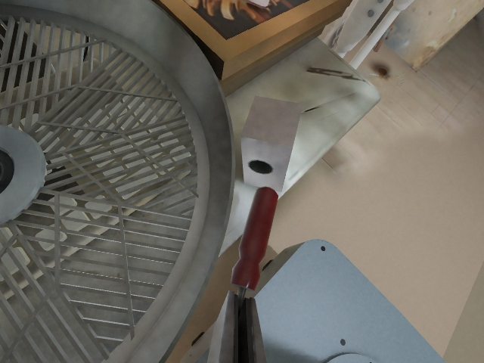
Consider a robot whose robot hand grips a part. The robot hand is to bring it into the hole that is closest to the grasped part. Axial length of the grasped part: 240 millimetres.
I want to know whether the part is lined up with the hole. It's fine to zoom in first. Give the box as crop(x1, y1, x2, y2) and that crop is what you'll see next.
crop(200, 120, 380, 300)
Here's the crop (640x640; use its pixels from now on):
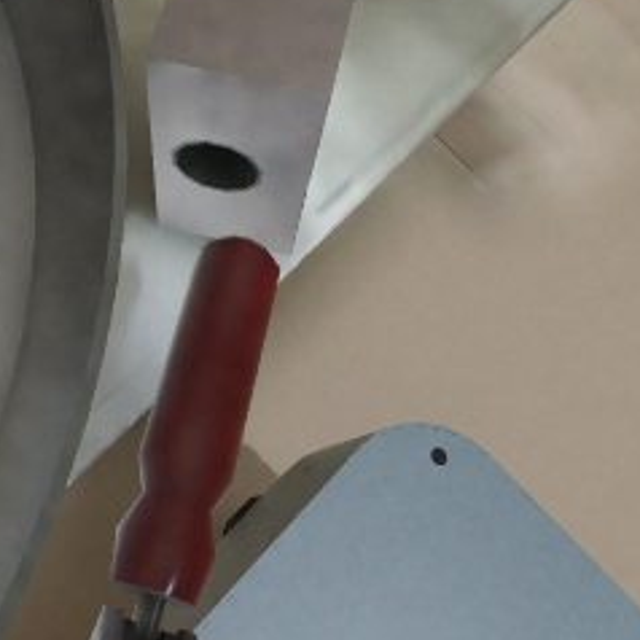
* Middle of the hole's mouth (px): (216, 167)
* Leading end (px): (241, 250)
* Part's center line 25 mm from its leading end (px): (218, 342)
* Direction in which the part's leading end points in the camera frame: [0.27, -0.82, 0.50]
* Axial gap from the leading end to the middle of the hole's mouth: 19.1 mm
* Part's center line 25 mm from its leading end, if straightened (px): (216, 345)
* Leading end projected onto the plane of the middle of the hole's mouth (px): (259, 184)
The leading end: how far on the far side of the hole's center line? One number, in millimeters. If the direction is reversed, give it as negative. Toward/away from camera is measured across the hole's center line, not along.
2.5
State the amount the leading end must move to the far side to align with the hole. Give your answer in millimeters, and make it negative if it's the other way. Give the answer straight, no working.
-2.5
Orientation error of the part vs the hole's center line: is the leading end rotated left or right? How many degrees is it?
0.3 degrees left
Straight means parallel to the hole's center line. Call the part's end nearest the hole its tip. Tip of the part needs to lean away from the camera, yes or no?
No
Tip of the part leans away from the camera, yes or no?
Yes
